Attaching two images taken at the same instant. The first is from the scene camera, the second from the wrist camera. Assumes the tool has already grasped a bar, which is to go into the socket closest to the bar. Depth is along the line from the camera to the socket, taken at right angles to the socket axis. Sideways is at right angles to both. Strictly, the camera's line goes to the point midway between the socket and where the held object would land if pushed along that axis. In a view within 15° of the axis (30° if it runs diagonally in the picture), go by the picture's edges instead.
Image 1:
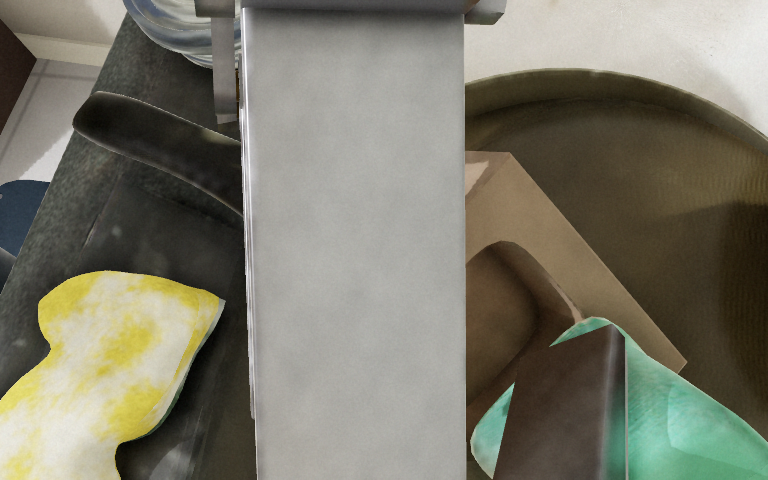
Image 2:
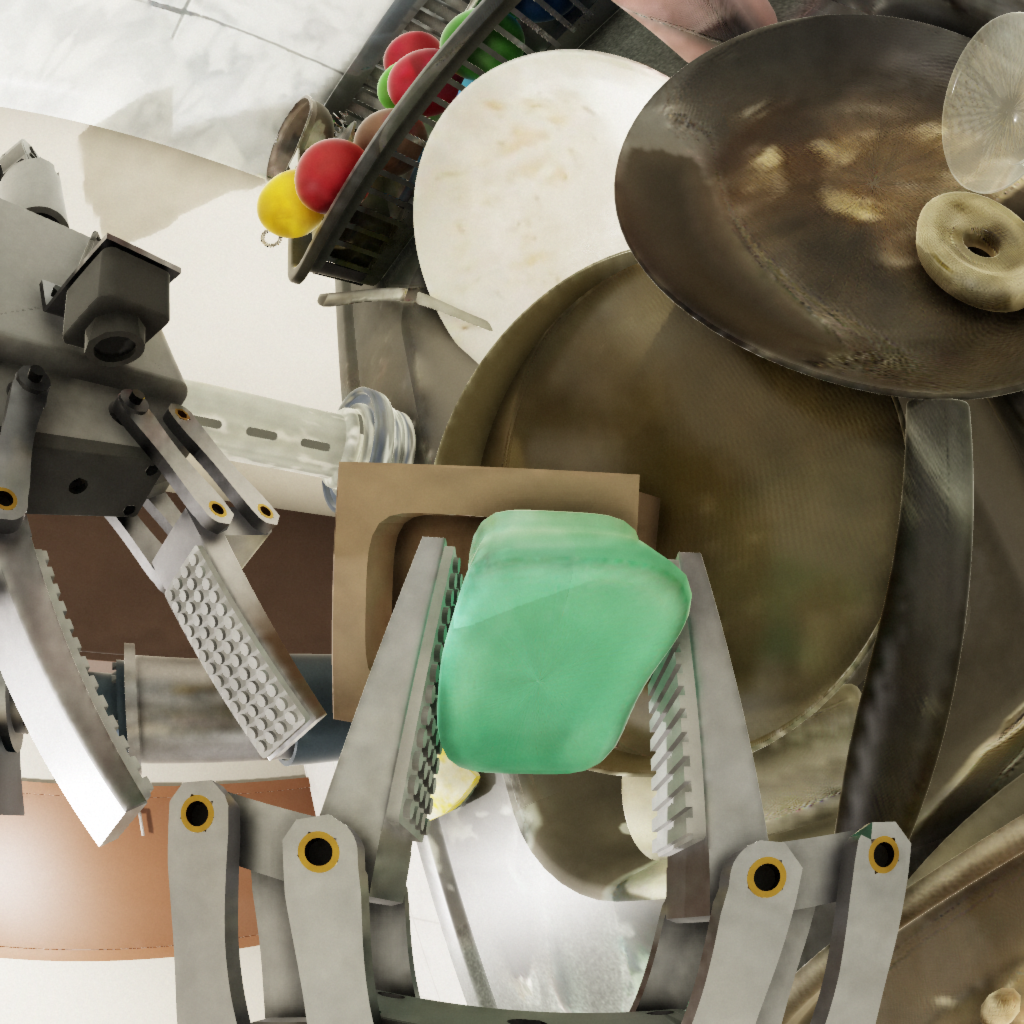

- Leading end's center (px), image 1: (573, 420)
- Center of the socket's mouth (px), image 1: (490, 355)
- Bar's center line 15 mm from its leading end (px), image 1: (608, 451)
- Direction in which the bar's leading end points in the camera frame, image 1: [-0.27, -0.23, 0.94]
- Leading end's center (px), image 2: (552, 608)
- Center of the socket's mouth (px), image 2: (442, 608)
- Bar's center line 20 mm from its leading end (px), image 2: (552, 635)
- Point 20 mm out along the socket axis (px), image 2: (422, 623)
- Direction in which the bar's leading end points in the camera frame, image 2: [0.07, -0.09, 0.99]
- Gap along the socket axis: 4 mm
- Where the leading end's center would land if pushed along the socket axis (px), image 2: (552, 605)
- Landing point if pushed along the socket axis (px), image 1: (564, 415)
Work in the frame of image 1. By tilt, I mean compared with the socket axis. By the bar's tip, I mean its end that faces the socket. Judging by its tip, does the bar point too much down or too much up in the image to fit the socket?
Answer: up
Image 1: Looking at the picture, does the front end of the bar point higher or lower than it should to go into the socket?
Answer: higher
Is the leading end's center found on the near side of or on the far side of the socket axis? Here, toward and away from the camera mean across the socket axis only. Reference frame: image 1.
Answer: Far side
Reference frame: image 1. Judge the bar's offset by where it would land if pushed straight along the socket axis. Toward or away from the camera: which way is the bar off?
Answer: Away from the camera
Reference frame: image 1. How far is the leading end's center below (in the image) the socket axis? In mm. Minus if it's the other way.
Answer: 3
